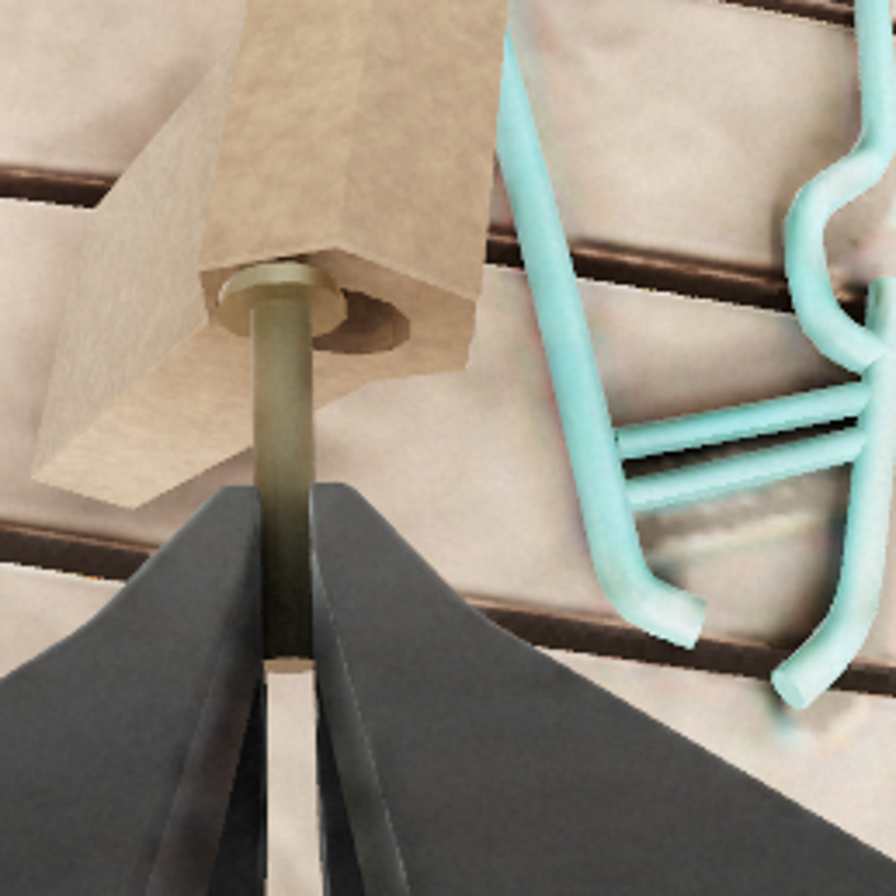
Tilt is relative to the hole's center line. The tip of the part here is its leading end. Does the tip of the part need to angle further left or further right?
Further right

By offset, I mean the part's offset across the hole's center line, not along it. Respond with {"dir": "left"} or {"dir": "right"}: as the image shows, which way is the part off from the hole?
{"dir": "left"}

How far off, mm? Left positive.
5 mm

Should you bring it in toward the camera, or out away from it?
Out away from it

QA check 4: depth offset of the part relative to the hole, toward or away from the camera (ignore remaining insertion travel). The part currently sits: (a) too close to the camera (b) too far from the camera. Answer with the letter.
a

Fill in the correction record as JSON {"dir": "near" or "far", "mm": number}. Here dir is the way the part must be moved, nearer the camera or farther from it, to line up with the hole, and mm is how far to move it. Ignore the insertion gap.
{"dir": "far", "mm": 7}
